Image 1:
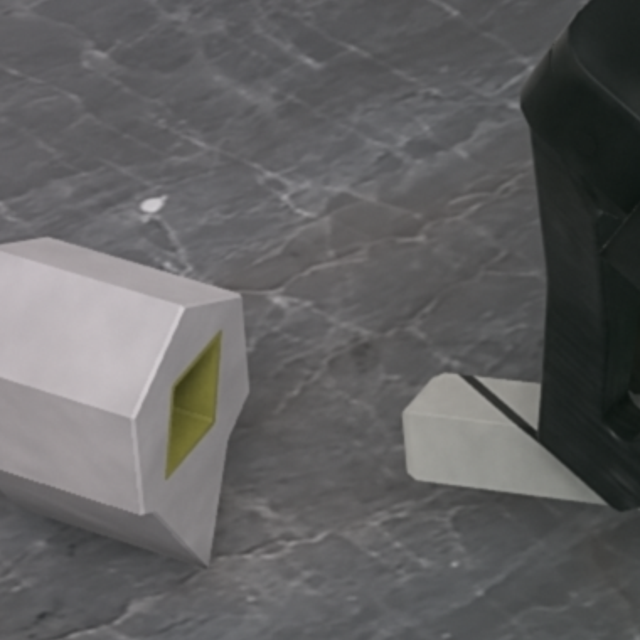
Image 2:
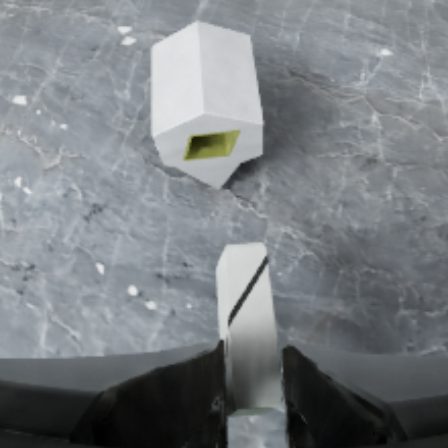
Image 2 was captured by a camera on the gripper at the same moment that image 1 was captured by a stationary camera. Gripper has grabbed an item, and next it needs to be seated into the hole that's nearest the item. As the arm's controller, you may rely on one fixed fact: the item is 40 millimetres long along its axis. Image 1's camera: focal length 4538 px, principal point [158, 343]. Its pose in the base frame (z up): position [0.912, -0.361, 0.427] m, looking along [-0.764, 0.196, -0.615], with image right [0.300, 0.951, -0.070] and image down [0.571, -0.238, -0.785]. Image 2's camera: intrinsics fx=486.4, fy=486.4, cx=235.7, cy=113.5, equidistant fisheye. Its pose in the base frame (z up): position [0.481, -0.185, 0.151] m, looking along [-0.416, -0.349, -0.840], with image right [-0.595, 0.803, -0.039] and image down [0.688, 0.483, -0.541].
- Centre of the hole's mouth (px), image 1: [193, 404]
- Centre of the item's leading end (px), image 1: [418, 425]
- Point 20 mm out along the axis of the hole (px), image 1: [319, 443]
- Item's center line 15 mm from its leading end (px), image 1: [513, 436]
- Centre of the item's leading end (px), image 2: [240, 252]
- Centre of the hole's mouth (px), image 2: [210, 146]
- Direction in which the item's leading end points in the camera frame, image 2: [-0.07, -0.69, 0.72]
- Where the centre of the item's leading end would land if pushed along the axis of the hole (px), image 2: [227, 137]
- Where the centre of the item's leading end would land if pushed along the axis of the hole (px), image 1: [209, 361]
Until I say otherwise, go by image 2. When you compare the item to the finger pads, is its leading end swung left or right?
Left
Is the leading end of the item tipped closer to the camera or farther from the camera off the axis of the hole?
Farther
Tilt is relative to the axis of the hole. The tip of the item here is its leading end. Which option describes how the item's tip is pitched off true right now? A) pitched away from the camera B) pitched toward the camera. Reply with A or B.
A
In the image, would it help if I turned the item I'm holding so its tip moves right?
No
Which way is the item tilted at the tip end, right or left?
Right
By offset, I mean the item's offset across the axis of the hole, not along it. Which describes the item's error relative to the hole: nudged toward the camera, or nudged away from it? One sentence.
It's nudged toward the camera.
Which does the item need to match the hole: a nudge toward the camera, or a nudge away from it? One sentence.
It needs a nudge away from the camera.
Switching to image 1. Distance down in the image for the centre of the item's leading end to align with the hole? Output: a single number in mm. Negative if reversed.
6.5
